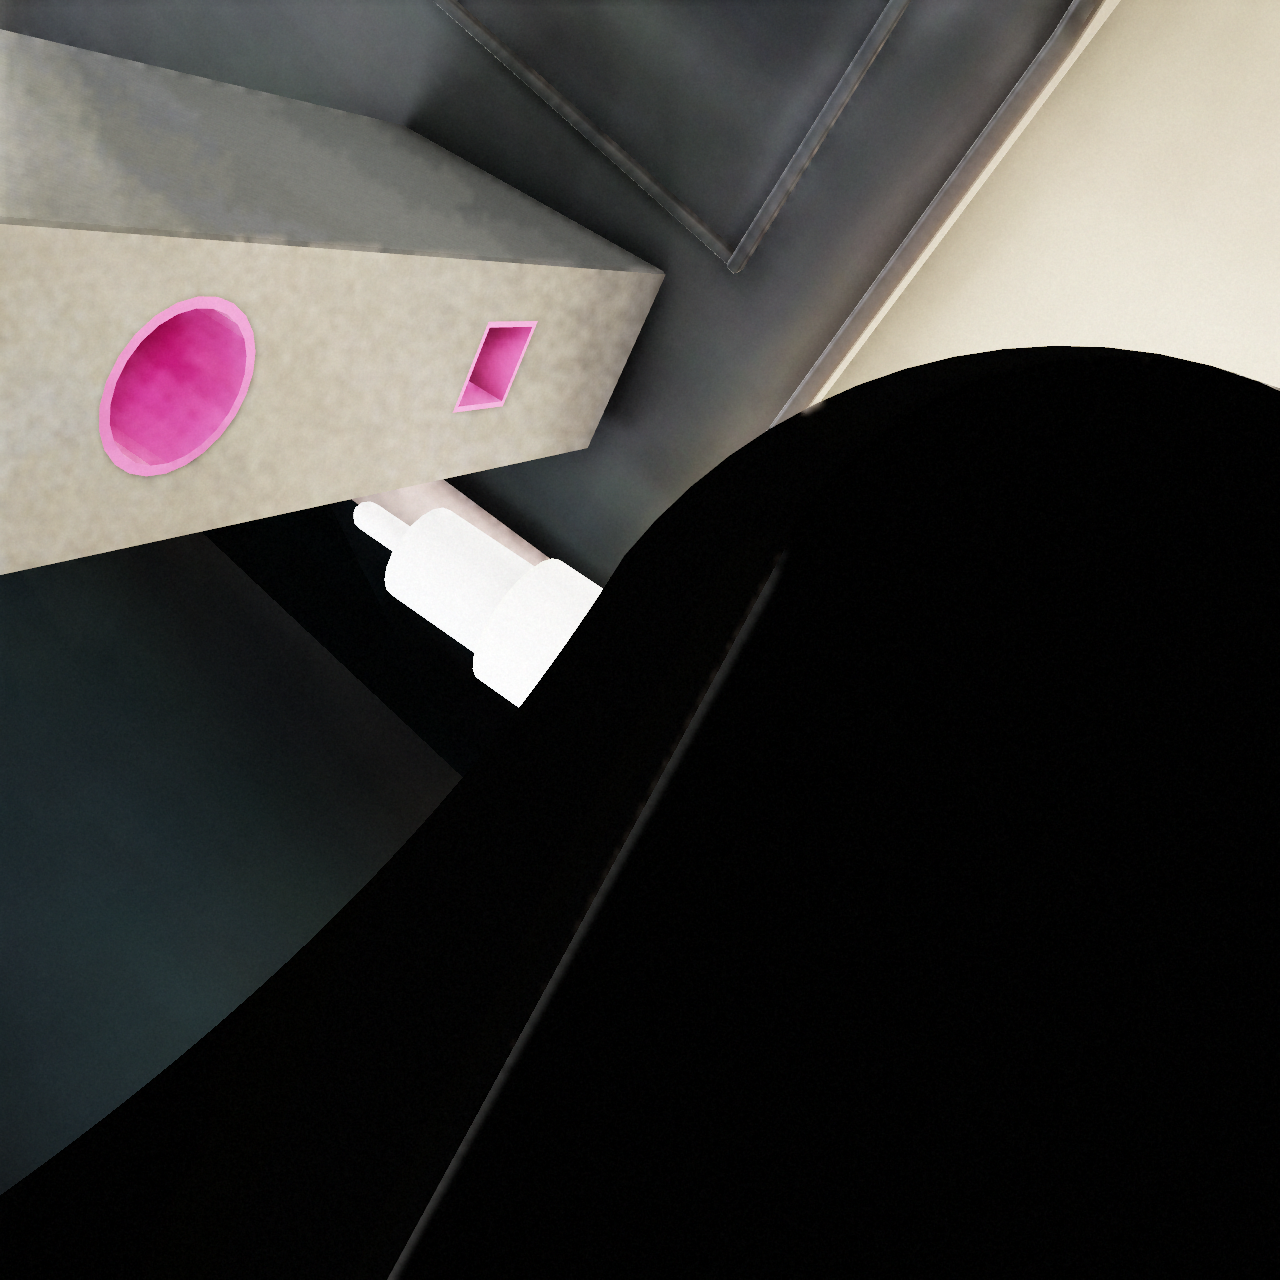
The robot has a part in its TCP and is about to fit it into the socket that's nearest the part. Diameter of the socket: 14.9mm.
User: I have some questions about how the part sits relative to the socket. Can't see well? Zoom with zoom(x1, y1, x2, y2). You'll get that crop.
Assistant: zoom(30, 200, 650, 820)
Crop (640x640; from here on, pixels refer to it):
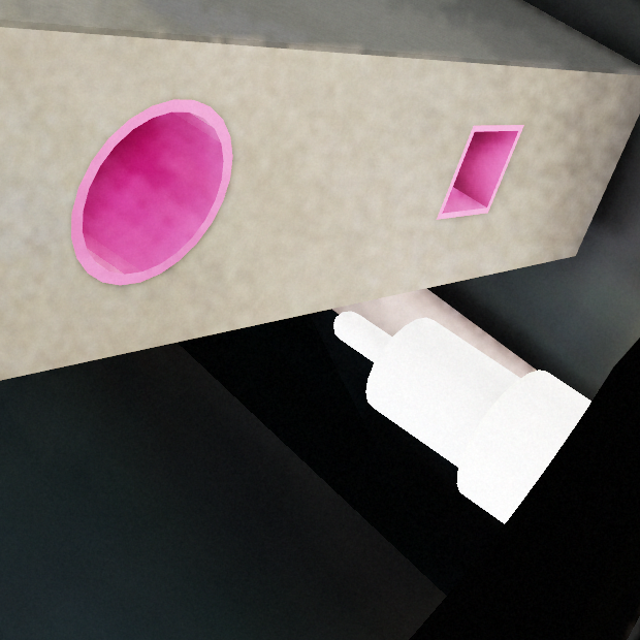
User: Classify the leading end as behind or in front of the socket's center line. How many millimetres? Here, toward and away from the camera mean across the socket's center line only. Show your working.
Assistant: Leading end at [337, 319], socket at [156, 194]
Gap along the axis ≈ 17.7 mm
Pushed straight in, it lands at [181, 215]
Its miss has a component of 32.9 px away from the viewer
Scale that way ≈ 7.5 px/mm
Offset = 32.9 / 7.5 = 4.4 mm
Answer: Behind, 4.4 mm
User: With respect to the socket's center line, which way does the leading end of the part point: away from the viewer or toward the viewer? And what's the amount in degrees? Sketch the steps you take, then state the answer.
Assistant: If it were straight, the part would be seen about 62° from end-on
It's seen about 61° from end-on
Its back end leans 62 - 61 = 1° toward the viewer, so its leading end points away from the viewer
Answer: Away, 1°
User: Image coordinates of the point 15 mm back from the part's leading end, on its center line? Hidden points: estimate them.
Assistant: [476, 414]
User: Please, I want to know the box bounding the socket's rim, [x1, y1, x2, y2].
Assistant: [82, 111, 223, 274]
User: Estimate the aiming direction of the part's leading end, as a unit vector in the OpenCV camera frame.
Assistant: [-0.80, -0.53, 0.26]
